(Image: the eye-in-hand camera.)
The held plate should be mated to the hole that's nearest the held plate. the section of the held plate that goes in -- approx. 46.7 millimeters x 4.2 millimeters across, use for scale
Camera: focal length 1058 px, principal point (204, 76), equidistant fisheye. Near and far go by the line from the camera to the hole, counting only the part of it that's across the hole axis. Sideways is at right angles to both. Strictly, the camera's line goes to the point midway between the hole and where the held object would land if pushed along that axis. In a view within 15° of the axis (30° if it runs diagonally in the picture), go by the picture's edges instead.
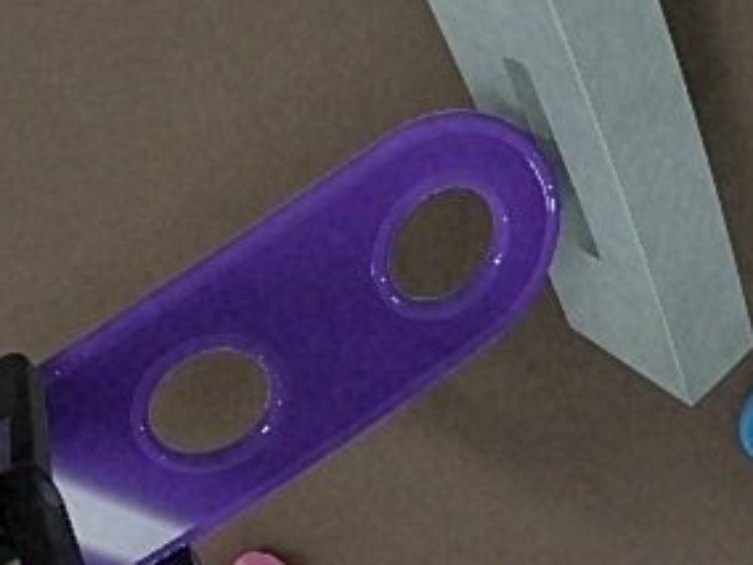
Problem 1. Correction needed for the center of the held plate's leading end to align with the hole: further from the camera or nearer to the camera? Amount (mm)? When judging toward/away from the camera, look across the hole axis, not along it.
0 mm
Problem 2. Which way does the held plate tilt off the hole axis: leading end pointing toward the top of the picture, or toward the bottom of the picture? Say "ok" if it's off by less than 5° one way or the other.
ok
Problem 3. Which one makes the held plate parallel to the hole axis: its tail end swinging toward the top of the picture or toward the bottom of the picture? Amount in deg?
Down, 3°
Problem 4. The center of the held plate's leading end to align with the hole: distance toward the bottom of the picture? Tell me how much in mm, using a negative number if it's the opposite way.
0
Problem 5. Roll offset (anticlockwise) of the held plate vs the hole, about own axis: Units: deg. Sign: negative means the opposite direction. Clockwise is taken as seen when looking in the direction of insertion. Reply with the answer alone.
+1
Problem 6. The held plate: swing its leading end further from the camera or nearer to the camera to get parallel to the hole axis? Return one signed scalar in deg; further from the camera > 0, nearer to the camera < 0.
+4
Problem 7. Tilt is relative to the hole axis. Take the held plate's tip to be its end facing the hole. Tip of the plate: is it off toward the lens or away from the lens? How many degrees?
Toward the lens, 4°
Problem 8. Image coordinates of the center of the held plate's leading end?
(549, 166)
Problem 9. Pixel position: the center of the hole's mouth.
(554, 163)
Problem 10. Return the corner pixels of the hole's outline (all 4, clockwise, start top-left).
(499, 53), (524, 63), (602, 262), (579, 249)
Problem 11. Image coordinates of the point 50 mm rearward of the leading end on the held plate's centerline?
(336, 317)
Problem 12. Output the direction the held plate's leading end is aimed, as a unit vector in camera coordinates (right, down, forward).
[0.84, -0.54, 0.10]
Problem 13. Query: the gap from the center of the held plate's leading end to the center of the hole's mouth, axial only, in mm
1 mm
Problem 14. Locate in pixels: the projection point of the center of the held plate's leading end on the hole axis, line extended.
(551, 166)
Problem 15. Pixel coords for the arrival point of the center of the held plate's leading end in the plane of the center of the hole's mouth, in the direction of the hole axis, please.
(553, 163)
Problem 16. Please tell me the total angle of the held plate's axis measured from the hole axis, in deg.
5°
